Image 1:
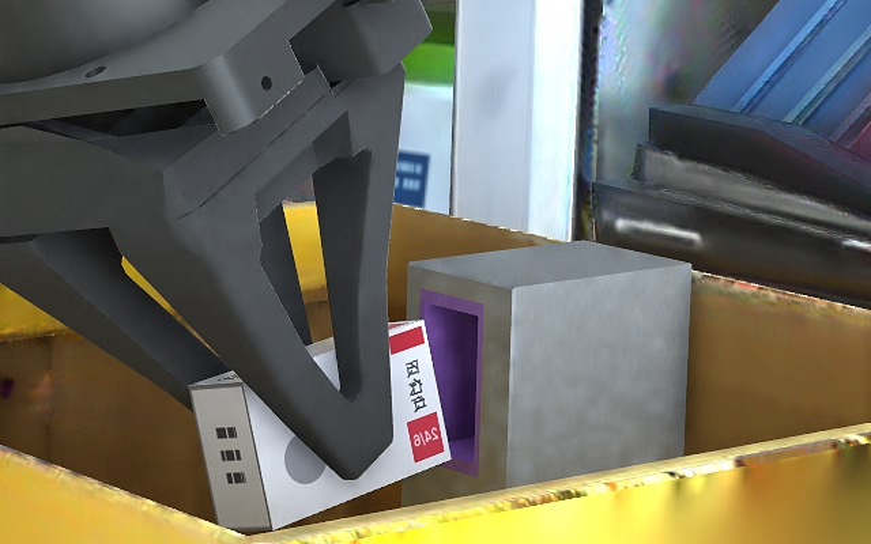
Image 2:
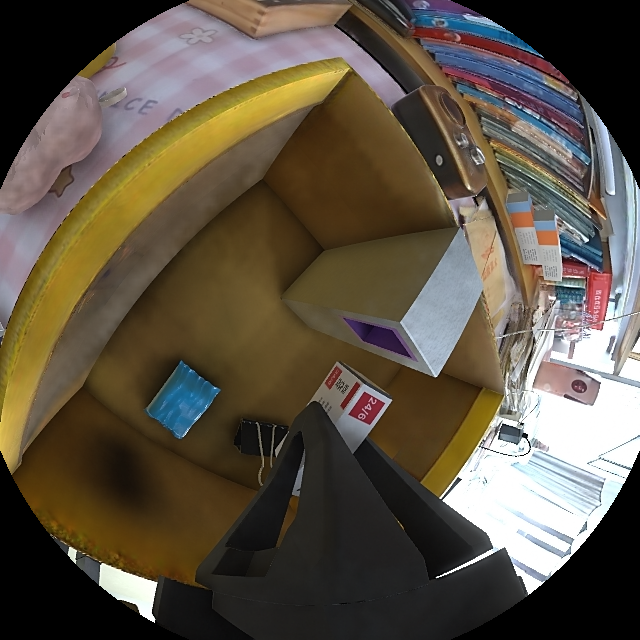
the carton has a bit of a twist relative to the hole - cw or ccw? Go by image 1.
ccw
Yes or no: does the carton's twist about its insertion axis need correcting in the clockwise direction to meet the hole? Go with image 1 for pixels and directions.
Yes
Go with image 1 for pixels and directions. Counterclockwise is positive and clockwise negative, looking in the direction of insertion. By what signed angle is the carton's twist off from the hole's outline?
+12°
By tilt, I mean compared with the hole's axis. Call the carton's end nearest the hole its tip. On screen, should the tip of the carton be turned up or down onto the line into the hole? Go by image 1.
down
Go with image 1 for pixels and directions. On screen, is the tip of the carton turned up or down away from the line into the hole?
up
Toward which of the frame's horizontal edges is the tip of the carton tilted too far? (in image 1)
Toward the top edge
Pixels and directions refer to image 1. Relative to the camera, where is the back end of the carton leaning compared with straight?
Toward the camera
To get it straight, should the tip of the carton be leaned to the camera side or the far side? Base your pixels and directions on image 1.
Lean it 8° to the camera side.
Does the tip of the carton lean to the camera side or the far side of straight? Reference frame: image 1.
It leans to the far side, by 8°.
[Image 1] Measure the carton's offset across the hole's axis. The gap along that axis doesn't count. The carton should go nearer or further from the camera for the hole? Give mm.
Further, 7 mm.
